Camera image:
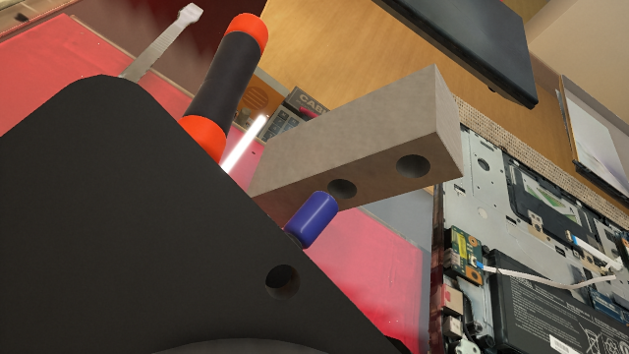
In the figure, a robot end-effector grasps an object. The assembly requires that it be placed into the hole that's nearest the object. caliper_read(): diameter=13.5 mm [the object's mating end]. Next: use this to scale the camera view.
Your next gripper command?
Swing the object's tail end 23.8° right and 4.9° closer to the camera, pivoting on its leading end. Shift the object 5.6 mm right and 9.8 mm farther from the camera. Then push it straight in.
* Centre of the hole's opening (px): (342, 189)
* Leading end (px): (327, 200)
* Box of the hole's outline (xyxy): [327, 178, 357, 199]
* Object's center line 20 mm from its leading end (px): (299, 233)
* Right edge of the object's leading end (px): (340, 208)
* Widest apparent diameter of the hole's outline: 30 px
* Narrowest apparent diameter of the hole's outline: 20 px
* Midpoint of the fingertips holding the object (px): (222, 319)
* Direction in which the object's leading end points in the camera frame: [0.57, -0.63, 0.52]
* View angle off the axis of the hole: 49.6°
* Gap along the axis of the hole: 16.4 mm
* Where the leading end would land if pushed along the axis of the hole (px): (333, 173)
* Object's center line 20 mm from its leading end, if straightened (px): (318, 239)
